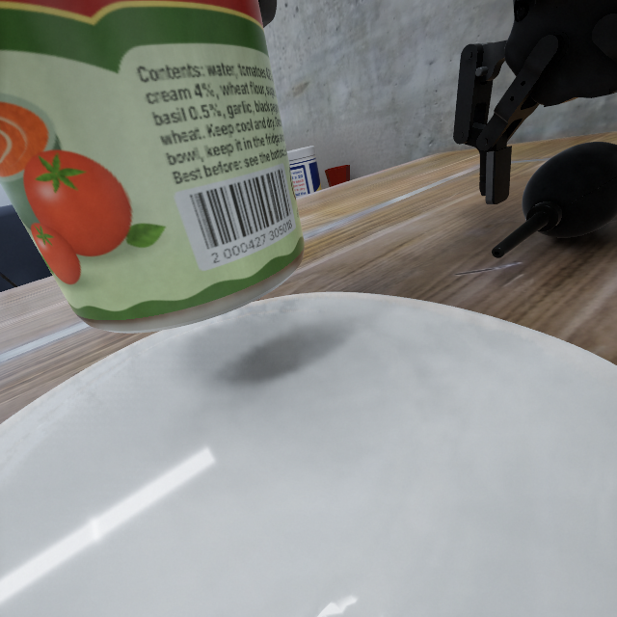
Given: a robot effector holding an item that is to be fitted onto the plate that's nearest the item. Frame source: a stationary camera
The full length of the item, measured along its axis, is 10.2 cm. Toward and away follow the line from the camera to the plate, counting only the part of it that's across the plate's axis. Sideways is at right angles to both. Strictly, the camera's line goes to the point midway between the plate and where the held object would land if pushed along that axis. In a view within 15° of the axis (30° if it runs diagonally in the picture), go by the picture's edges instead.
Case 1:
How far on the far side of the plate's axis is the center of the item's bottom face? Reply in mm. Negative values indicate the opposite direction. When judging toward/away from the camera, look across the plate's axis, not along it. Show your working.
Leading end at x=201, y=278, plate at x=209, y=407
Gap along the axis ≈ 28.9 mm
Pushed straight on, it lands at x=229, y=355
Its miss has a component of 38.9 px to the far side
Scale that way ≈ 1.74 px/mm
Offset = 38.9 / 1.74 = 22.4 mm
Answer: 22.4

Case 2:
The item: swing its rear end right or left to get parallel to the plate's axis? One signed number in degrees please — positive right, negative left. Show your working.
Leading end at x=201, y=278
50 mm back along its center line: x=133, y=87
If it were straight, that would be at x=130, y=88
The difference has a component of 2.9 px right
At about 4.41 px/mm, that's 2.9 / 4.41 = 0.7 mm
Its rear end leans asin(0.7 / 50) = 1° that way, so its leading end points left
Answer: -1

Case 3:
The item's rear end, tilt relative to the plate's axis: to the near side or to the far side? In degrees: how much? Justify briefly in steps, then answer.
Leading end at x=201, y=278
50 mm back along its center line: x=133, y=87
If it were straight, that would be at x=130, y=88
The difference has a component of 1.4 px to the near side
At about 0.98 px/mm, that's 1.4 / 0.98 = 1.4 mm
Its rear end leans asin(1.4 / 50) = 2° that way, so its leading end points to the far side
Answer: 2° to the near side
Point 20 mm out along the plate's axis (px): x=183, y=348
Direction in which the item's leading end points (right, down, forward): [0.18, 0.87, 0.46]
